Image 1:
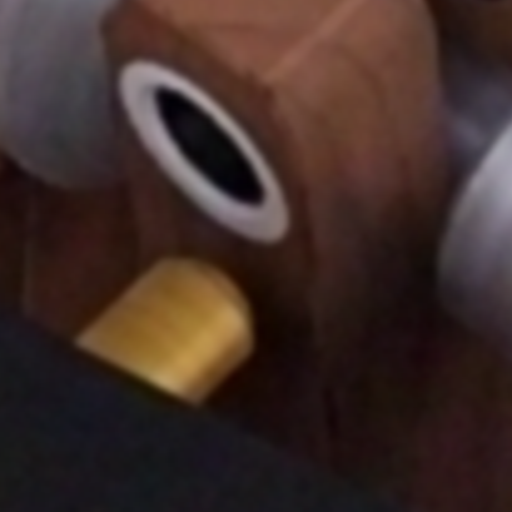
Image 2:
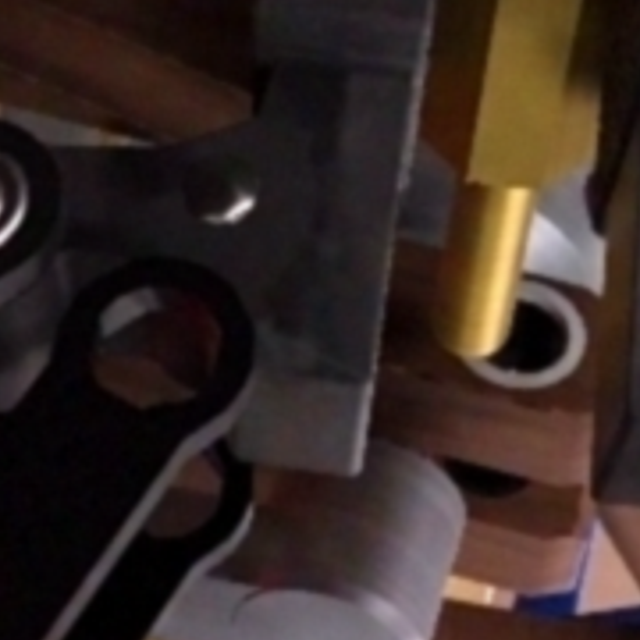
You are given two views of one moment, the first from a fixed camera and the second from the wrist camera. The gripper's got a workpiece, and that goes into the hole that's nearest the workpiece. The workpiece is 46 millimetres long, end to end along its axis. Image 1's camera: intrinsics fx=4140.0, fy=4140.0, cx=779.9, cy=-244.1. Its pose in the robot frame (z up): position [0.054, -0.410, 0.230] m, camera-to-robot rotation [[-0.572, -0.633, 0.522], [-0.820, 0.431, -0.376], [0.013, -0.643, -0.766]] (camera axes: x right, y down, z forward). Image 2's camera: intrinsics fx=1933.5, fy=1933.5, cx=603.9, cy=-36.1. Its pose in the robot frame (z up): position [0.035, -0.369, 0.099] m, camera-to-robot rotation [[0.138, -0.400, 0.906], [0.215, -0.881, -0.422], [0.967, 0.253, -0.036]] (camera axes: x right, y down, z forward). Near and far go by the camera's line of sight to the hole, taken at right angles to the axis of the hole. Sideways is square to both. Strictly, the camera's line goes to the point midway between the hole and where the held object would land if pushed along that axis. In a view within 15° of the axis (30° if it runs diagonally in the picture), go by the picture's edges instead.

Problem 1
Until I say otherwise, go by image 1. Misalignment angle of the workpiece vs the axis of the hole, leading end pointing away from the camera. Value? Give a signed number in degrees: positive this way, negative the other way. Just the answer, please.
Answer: 2
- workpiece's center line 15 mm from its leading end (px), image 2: (498, 180)
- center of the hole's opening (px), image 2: (518, 333)
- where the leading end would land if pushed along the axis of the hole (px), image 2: (464, 363)
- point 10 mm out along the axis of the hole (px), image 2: (536, 234)
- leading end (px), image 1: (220, 291)
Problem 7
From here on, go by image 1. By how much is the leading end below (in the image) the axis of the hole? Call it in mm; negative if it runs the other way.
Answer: 4
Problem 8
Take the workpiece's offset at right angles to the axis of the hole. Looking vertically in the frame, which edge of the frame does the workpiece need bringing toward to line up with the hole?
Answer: The top edge
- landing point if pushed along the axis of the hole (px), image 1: (277, 238)
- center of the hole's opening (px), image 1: (205, 151)
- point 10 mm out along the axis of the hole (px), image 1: (20, 321)
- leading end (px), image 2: (469, 333)
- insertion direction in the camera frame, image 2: [-0.14, 0.75, 0.65]
